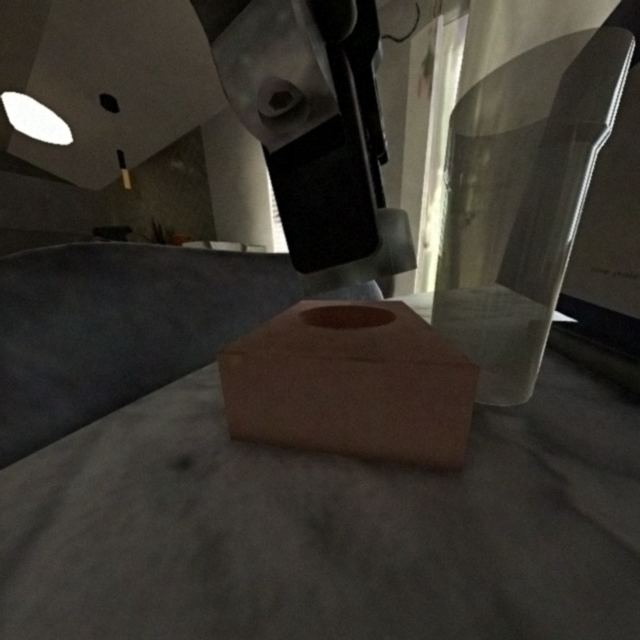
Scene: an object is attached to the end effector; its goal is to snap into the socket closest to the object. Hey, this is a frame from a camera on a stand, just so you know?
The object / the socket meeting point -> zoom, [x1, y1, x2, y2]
[250, 160, 500, 410]
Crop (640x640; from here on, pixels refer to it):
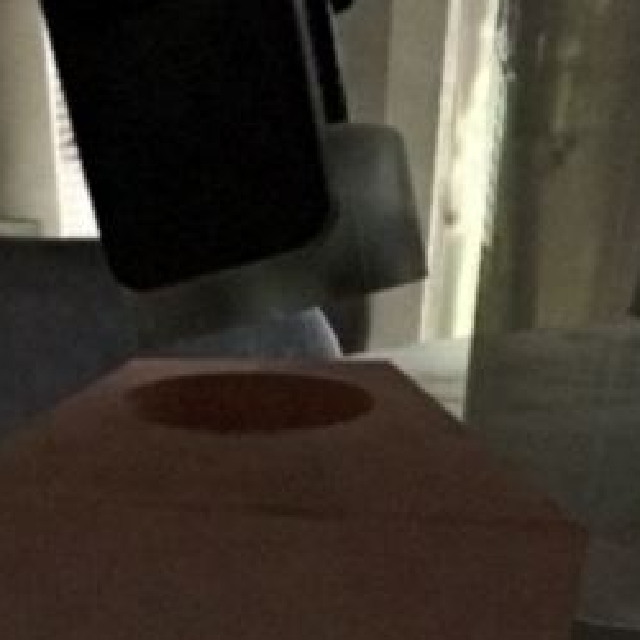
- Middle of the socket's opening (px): (243, 395)
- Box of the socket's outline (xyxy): [118, 372, 374, 432]
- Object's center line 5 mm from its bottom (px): (267, 277)
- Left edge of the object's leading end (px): (142, 348)
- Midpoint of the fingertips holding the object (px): (277, 275)
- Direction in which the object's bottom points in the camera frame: [0.24, 0.96, 0.14]
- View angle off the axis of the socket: 77 deg
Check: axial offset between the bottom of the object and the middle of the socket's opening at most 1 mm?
No
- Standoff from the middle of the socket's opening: 1.23 cm
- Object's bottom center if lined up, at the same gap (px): (243, 312)
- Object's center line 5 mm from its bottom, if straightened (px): (276, 275)
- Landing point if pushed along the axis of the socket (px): (274, 407)
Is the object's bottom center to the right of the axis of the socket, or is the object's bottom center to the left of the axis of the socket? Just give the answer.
Right
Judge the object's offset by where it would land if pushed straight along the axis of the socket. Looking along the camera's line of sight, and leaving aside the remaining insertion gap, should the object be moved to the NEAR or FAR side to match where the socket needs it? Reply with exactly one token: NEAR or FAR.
FAR
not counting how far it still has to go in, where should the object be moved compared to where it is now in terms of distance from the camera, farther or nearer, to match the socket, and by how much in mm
farther, 6.8 mm
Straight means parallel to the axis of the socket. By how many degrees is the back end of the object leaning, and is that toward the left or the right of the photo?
13°, toward the left.
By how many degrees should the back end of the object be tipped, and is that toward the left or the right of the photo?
13°, toward the right.
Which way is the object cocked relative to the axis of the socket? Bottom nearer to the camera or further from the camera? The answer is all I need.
Nearer
